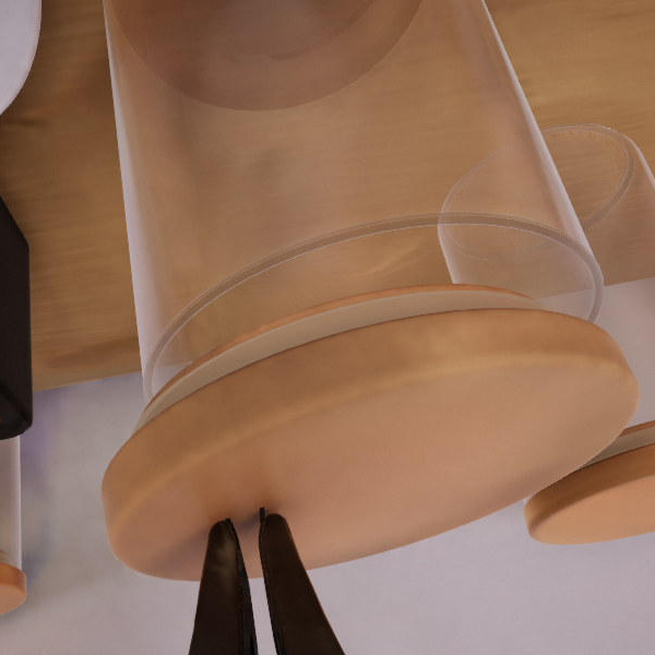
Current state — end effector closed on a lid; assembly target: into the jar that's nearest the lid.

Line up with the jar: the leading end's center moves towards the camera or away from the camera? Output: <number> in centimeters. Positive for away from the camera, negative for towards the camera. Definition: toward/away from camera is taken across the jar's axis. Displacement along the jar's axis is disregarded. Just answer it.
0.49
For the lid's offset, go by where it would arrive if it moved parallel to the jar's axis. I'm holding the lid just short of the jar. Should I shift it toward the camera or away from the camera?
I should shift it away from the camera.
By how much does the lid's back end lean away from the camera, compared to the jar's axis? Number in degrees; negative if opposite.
0.0
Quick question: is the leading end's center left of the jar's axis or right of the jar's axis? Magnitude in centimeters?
0.69 cm left
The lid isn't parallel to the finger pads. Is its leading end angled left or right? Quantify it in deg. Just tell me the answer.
2.5° left
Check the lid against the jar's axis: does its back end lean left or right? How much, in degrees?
3.1° right
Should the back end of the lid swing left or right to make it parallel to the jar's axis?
left
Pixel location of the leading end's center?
(351, 408)
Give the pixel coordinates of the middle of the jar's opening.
(374, 367)
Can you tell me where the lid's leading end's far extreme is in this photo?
(370, 472)
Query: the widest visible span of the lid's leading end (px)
441
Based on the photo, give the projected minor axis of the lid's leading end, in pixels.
178
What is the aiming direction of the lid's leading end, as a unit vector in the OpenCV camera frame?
[-0.23, -0.87, 0.44]
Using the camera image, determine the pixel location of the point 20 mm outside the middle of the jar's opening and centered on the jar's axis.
(395, 450)
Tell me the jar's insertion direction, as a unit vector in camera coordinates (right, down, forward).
[-0.18, -0.88, 0.43]
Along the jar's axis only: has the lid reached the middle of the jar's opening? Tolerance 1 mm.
no
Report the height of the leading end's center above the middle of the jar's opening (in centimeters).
1.04
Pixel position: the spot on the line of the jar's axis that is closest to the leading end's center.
(385, 409)
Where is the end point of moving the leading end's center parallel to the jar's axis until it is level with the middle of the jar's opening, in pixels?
(341, 364)
